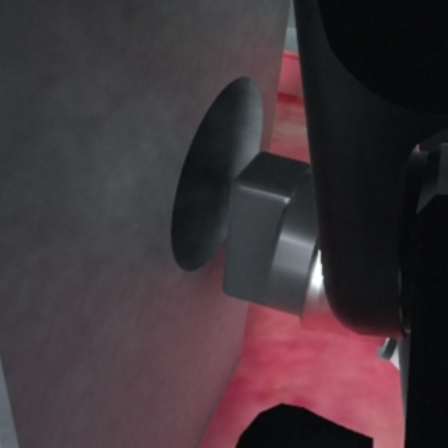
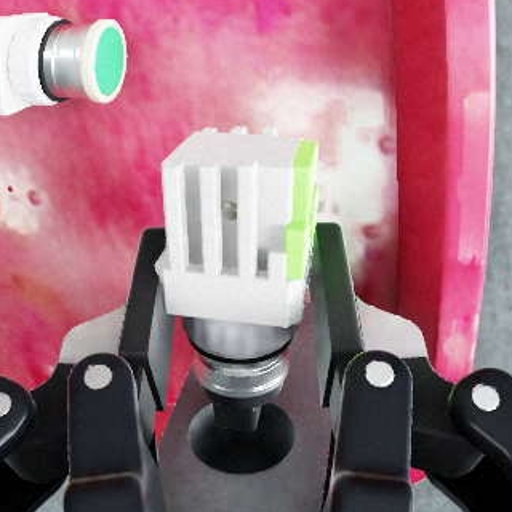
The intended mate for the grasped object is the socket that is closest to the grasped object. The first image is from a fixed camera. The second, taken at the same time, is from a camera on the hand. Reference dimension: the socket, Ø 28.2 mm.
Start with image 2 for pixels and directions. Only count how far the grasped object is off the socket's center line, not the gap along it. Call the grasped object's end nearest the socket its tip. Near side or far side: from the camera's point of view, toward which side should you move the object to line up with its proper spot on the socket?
Near side
